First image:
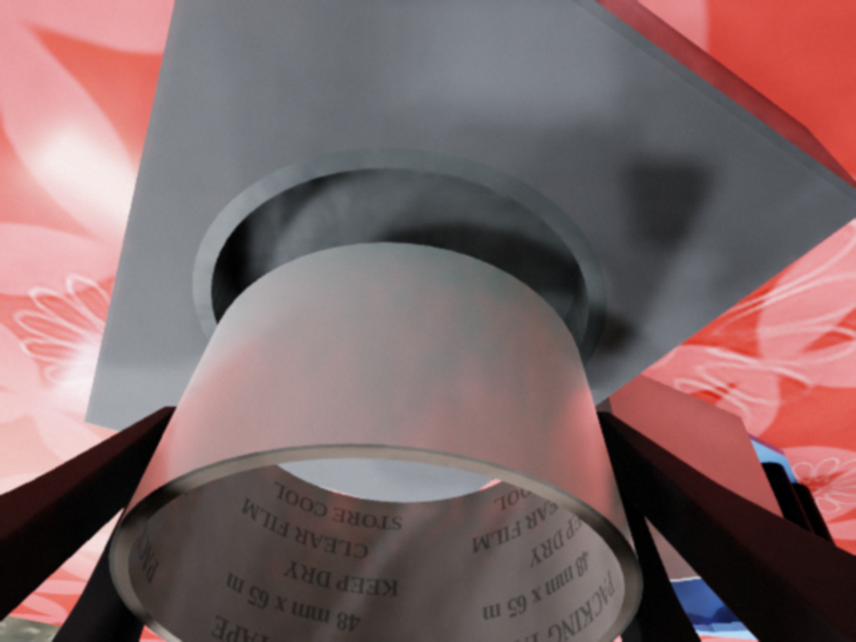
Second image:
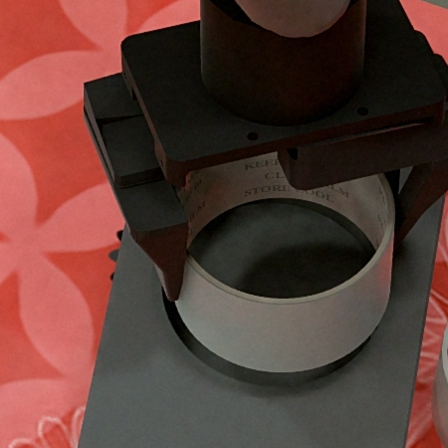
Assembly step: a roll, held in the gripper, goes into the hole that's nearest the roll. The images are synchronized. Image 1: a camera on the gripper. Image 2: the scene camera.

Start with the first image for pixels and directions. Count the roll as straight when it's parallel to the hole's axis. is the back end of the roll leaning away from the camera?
no

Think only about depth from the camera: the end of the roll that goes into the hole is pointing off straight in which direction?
Away from the camera

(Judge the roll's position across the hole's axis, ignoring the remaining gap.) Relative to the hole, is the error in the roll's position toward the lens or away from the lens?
Away from the lens

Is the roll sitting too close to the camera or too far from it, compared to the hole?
Too far
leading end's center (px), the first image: (396, 402)
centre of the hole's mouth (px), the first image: (400, 331)
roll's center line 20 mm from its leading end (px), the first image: (389, 477)
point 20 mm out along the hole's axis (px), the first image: (394, 400)
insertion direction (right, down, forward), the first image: [0.03, -0.72, 0.69]
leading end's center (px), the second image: (281, 280)
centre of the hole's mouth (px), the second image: (274, 284)
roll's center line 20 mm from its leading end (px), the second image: (281, 250)
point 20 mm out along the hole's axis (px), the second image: (276, 260)
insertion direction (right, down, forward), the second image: [-0.04, 0.44, 0.90]
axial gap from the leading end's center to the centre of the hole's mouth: 15.8 mm
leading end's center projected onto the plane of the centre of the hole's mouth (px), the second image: (279, 299)
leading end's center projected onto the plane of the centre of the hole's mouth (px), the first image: (400, 349)
